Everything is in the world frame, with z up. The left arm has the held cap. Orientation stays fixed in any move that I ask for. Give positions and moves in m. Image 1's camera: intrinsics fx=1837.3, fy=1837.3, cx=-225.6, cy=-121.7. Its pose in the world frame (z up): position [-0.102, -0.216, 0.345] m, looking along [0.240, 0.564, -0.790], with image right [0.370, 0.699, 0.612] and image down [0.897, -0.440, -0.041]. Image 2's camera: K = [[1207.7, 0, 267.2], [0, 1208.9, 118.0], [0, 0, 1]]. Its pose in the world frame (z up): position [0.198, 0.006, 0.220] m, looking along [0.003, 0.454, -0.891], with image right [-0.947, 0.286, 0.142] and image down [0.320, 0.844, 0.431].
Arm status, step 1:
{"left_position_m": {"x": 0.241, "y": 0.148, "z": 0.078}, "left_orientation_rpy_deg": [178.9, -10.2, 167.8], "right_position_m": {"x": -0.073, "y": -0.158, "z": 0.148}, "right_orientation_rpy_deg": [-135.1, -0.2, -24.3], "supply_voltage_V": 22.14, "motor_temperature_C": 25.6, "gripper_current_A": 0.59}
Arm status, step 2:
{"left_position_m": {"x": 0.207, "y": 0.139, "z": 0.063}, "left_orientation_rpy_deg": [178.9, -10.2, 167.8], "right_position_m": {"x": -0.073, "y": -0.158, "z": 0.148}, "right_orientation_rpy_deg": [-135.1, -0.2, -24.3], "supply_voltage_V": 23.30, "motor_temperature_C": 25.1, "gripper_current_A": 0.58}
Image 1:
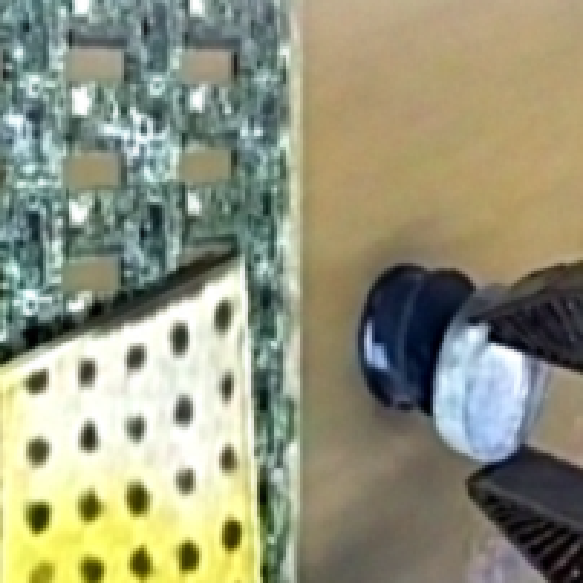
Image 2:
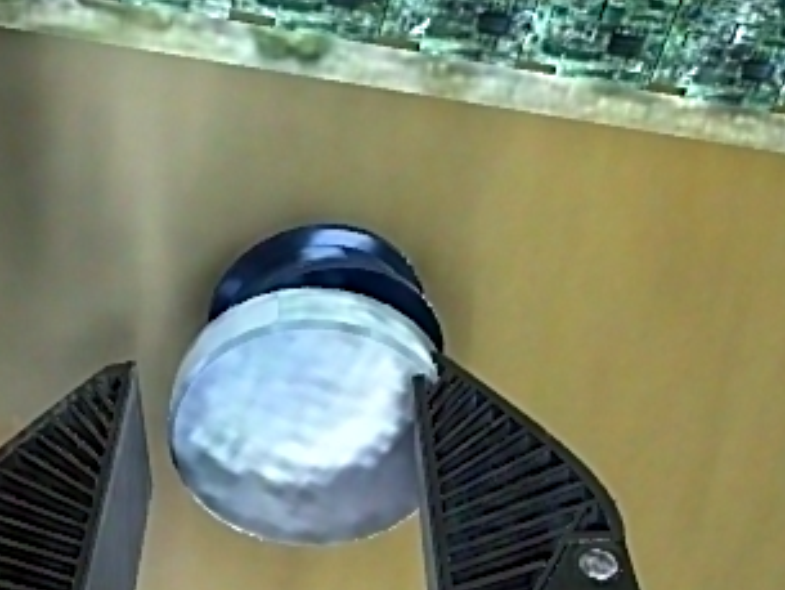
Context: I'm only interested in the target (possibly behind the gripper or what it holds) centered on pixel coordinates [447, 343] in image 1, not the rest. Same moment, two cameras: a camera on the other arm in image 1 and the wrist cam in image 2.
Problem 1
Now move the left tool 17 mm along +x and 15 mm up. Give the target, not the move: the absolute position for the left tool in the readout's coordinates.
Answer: {"x": 0.224, "y": 0.139, "z": 0.078}
